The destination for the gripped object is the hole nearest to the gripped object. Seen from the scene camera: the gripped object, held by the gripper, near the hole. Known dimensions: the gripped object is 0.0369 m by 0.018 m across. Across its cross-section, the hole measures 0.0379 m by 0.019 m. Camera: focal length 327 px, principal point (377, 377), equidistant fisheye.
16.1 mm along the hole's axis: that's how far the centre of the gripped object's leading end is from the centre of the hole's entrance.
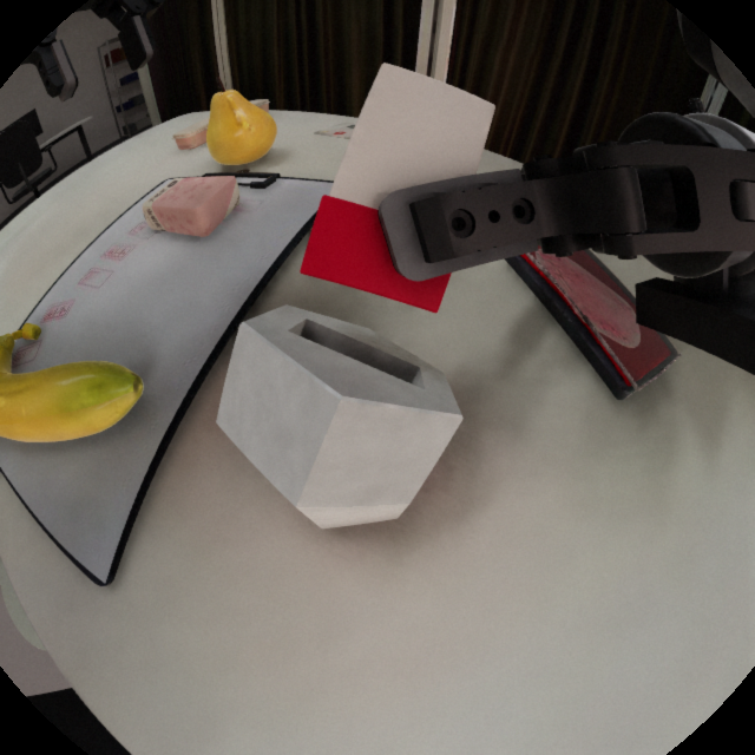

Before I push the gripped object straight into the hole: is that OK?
Not yet. Swing the gripped object's tail end 6° right, pivoting on its leading end. Turn it 8° clockwise, as seen from its tail end. Shift the gripped object 4.8 mm right and 4.0 mm to the near side. Then slide it straight in.
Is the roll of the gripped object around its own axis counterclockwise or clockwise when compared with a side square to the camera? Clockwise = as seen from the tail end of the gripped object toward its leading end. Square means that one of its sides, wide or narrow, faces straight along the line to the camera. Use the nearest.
Counterclockwise
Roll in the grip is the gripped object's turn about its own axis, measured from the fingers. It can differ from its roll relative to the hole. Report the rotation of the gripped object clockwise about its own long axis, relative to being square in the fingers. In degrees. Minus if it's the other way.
+3
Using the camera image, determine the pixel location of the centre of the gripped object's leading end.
(368, 288)
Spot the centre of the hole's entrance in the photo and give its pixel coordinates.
(360, 350)
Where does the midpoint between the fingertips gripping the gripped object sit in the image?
(407, 235)
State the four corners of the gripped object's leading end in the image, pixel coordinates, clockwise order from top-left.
(298, 273), (307, 269), (422, 303), (437, 314)
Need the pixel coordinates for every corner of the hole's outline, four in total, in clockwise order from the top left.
(287, 330), (306, 318), (419, 367), (425, 389)
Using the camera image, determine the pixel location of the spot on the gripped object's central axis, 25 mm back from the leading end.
(395, 203)
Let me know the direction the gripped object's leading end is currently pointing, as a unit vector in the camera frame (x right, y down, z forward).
[-0.30, 0.89, 0.34]
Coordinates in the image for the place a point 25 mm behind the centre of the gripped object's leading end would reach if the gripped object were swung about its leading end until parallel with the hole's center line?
(404, 207)
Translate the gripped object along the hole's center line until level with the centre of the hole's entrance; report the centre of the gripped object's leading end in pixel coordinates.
(346, 340)
